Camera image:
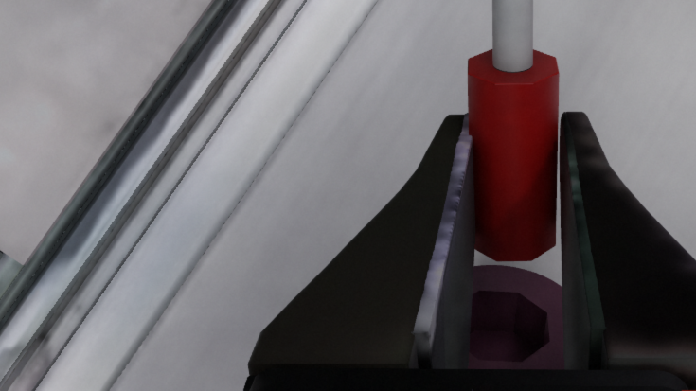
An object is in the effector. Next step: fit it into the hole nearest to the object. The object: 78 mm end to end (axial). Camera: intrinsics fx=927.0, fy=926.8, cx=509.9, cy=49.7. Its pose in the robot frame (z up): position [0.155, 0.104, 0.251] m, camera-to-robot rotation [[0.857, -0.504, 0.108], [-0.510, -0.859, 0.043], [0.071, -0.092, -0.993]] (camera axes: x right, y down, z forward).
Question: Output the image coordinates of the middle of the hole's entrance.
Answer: (499, 324)
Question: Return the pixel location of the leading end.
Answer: (512, 237)
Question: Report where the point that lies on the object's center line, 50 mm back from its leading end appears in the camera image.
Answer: (512, 21)
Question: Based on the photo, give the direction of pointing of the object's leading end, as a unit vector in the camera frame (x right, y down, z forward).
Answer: [0.00, 0.92, 0.38]
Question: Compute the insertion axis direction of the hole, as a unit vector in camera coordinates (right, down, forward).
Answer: [-0.09, 0.90, 0.43]
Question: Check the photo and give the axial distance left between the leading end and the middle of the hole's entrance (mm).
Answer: 28 mm
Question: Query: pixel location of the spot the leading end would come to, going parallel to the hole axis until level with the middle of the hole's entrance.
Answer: (502, 336)
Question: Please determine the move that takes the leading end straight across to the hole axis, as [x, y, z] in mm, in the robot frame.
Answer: [0.7, 1.9, -3.3]
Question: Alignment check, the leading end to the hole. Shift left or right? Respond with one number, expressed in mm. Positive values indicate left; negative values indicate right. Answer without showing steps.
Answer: +1
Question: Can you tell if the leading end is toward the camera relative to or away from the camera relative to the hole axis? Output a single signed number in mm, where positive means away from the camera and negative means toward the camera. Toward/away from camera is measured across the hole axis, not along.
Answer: -4
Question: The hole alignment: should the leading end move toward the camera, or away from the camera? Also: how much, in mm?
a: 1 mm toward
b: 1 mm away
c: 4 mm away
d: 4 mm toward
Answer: c
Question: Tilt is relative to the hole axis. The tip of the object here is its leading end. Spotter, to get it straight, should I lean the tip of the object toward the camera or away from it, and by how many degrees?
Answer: Away from the camera, 2.9°
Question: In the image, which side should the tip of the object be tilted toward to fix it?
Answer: Left
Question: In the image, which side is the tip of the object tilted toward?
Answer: Right
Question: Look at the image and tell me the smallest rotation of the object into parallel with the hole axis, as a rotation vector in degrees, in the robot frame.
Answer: [4, 0, -4]
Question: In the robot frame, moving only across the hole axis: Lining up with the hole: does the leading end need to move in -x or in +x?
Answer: +x
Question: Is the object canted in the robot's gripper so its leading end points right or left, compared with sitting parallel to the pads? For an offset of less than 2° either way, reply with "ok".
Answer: ok
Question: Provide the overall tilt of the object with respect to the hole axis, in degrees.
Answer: 6.0°
